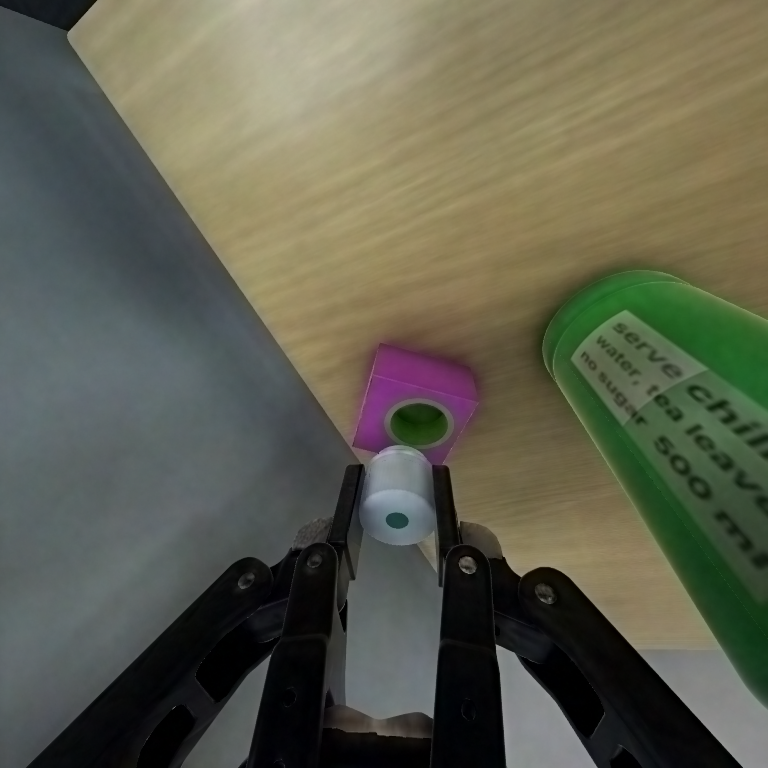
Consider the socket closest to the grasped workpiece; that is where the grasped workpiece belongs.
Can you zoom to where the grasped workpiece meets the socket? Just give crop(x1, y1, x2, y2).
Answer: crop(300, 300, 570, 570)
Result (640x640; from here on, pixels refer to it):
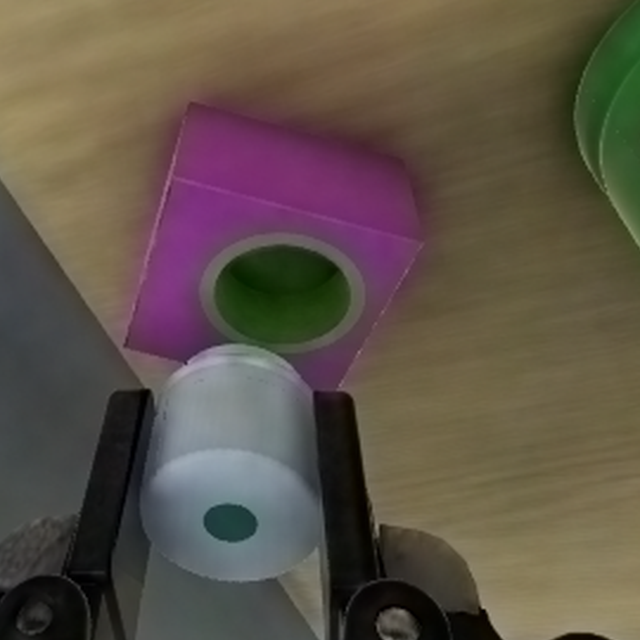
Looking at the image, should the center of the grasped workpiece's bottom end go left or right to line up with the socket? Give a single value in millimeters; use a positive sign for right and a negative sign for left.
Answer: 8.1
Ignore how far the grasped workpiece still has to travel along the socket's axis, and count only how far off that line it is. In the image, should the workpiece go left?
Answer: No
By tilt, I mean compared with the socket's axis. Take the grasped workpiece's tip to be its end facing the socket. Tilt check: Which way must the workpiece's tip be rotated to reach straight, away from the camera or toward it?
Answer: The tip must be rotated 10° toward the camera.
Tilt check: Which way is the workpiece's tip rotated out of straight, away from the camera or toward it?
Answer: The tip is rotated 10° away from the camera.
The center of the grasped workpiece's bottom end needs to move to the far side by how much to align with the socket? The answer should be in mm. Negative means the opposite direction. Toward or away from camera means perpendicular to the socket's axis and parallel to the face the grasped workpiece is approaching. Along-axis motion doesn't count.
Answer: 4.1
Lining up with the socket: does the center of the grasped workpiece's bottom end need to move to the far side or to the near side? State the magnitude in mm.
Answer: 4.1 mm to the far side
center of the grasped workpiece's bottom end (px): [239, 396]
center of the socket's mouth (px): [281, 297]
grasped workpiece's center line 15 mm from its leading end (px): [235, 456]
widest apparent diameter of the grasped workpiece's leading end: 133 px
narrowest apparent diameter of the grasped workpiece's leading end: 101 px
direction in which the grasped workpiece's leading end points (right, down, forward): [0.10, -0.45, 0.89]
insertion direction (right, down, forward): [0.10, -0.59, 0.80]
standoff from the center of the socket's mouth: 32.4 mm
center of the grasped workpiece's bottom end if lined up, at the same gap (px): [280, 413]
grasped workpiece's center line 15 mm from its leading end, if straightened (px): [234, 465]
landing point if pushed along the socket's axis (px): [246, 282]
